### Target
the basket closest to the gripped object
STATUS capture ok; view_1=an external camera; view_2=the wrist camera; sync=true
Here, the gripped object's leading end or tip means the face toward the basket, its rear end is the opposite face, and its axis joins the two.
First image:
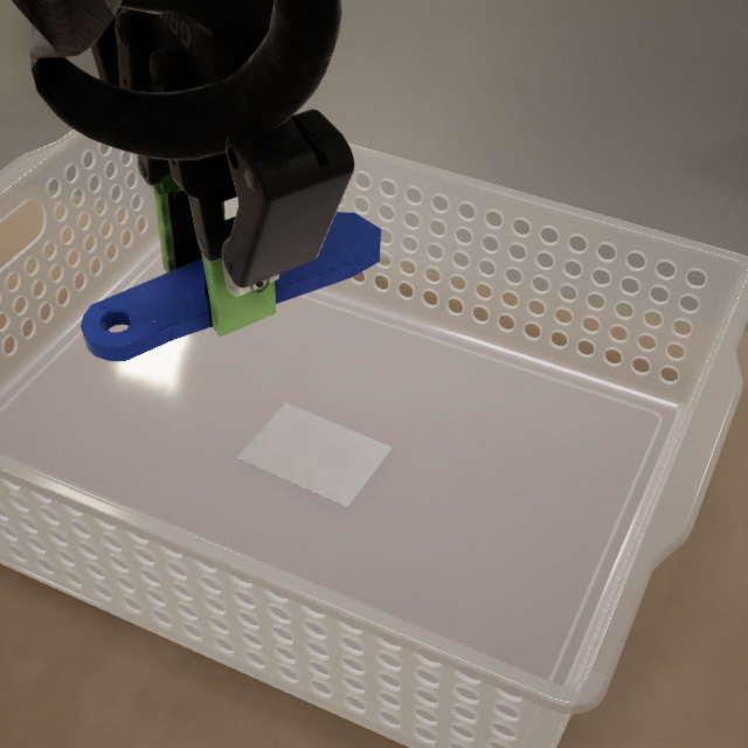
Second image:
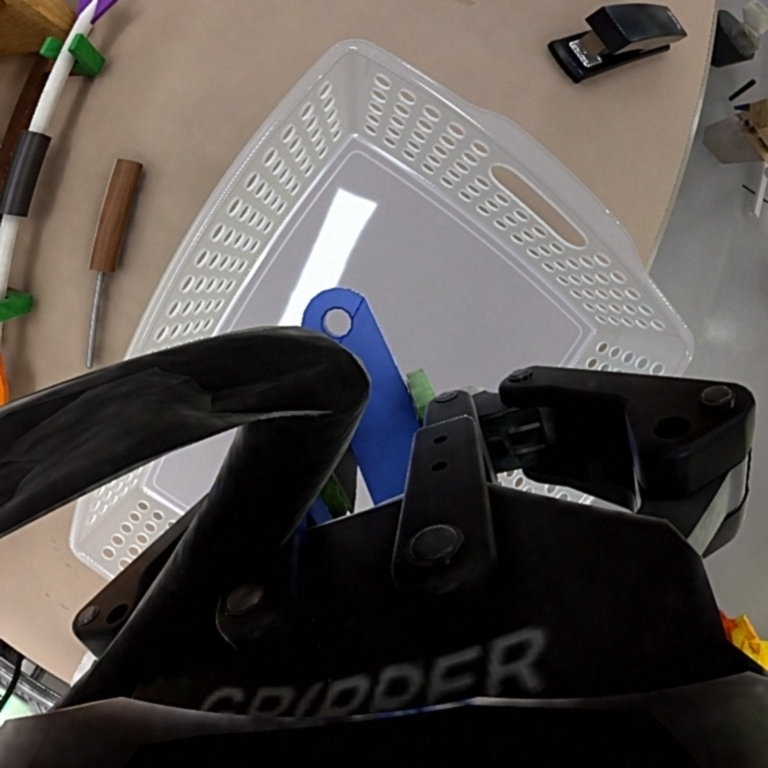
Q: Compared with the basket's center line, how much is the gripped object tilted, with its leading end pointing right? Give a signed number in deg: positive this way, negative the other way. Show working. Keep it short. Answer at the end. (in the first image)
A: Leading end at [239, 292]
10 mm back along its center line: [237, 271]
If it were straight, that would be at [237, 270]
The difference has a component of 0.4 px left
At about 2.89 px/mm, that's 0.4 / 2.89 = 0.1 mm
Its rear end leans asin(0.1 / 10) = 1° that way, so its leading end points right
=> 1
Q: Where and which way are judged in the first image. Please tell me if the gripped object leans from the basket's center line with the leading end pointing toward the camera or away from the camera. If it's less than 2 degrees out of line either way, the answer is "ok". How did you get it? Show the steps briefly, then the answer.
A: Leading end at [239, 292]
10 mm back along its center line: [237, 271]
If it were straight, that would be at [237, 270]
The difference has a component of 1.4 px toward the camera
At about 1.77 px/mm, that's 1.4 / 1.77 = 0.8 mm
Its rear end leans asin(0.8 / 10) = 5° that way, so its leading end points away from the camera
=> away
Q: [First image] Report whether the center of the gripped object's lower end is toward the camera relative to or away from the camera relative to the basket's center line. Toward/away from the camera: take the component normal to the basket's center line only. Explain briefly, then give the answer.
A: The first image: leading end at [239, 292], basket at [298, 311]
The second image: leading end at [382, 433], basket at [359, 476]
Let g be the gap along the axis, d the offset away from the first image's camera, and s the offset to the right in the first image
s ≈ -20.5 mm
In the first image it looks 7.3 mm out along the axis: 0.77 g + 0.64 d + 0.02 s = 7.3
In the second image it looks 9.4 mm across the axis (right is positive): 1.0 d - 0.08 s = 9.4
Solving: g = 3.6 mm, d = 7.8 mm
=> away
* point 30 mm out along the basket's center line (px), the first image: [296, 242]
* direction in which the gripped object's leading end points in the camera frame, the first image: [-0.01, 0.67, 0.74]
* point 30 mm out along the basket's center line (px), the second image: [361, 519]
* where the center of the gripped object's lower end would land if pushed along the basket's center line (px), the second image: [381, 430]
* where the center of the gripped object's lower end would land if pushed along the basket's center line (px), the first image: [240, 300]
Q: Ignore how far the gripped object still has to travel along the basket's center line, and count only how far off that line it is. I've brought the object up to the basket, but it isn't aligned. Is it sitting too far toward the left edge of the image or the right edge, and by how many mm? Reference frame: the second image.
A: The right edge, 10.7 mm
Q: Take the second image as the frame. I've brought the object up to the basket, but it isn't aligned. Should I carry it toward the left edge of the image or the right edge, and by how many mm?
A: The left edge, 10.7 mm
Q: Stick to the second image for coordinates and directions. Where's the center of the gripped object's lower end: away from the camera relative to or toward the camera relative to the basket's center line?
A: toward
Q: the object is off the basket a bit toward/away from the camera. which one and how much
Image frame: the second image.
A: toward, 19.1 mm
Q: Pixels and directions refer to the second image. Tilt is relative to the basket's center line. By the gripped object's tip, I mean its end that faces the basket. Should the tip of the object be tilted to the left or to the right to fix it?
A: The tip should be tilted to the left.
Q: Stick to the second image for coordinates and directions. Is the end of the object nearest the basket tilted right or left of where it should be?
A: right
